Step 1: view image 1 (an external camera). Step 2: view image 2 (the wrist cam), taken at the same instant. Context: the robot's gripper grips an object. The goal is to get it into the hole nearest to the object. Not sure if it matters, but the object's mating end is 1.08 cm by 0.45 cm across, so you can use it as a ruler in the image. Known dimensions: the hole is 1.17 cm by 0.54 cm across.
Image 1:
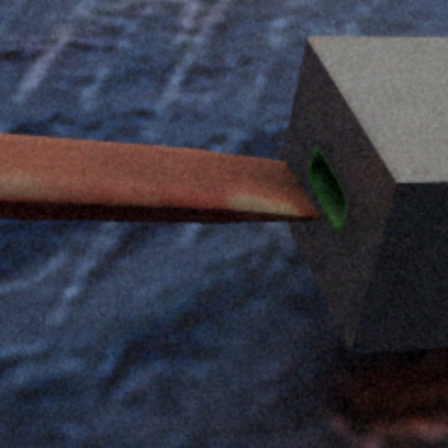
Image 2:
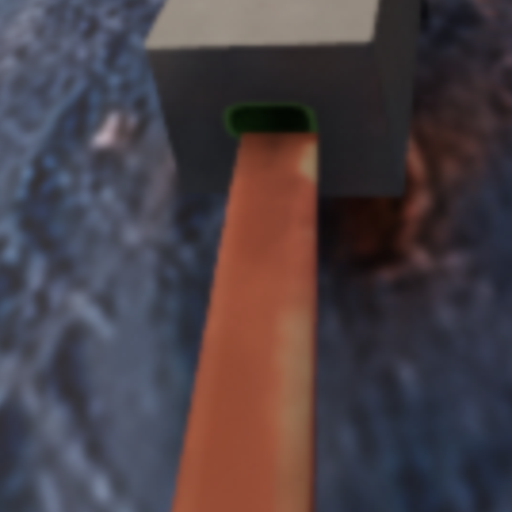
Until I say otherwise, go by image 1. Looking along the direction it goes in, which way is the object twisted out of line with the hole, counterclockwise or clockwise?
It's twisted 7° clockwise out of line.
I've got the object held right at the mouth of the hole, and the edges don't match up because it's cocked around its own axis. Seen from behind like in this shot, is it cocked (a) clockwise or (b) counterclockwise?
a
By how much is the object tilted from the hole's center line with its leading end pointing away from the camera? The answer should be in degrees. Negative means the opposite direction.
16
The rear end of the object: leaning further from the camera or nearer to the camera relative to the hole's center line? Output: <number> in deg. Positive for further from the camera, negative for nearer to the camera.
-16
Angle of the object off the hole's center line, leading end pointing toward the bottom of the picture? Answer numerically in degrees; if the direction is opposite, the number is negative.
4
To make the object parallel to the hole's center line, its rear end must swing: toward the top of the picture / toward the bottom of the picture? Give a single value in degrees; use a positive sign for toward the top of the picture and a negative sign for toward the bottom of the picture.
-4
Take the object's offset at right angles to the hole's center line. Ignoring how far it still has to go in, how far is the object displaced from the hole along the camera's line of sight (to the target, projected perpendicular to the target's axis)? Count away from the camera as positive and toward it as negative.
-4 mm
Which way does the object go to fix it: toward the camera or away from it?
Away from the camera, 4 mm.
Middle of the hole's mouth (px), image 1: (327, 189)
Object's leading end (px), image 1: (301, 190)
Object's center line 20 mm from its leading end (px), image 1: (160, 183)
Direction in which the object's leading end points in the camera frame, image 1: [0.82, 0.04, 0.57]
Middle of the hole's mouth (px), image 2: (269, 122)
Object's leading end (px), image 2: (279, 135)
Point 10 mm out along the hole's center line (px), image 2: (254, 176)
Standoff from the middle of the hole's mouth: 5 mm
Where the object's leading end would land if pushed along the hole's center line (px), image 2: (286, 109)
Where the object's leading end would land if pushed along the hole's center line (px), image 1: (337, 189)
